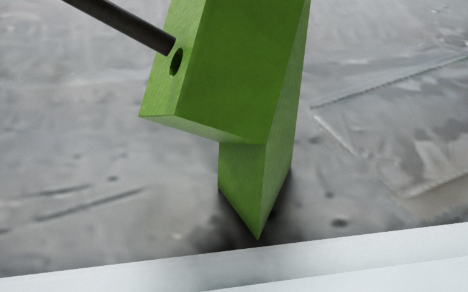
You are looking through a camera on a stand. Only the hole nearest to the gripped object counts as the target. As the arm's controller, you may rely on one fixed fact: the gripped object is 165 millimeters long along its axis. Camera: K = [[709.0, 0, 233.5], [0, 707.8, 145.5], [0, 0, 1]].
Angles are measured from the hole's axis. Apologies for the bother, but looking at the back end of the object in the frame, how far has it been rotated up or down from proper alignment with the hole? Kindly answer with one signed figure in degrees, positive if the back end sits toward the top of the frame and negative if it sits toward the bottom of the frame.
+9°

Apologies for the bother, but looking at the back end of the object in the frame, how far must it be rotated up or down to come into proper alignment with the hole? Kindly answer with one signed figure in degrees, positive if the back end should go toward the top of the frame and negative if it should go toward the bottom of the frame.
-9°

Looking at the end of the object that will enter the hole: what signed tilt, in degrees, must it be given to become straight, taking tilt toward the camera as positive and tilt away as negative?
-9°

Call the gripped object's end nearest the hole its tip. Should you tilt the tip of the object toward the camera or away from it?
away

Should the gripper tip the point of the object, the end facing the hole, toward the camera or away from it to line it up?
Away from it

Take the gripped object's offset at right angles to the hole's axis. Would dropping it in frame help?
Yes
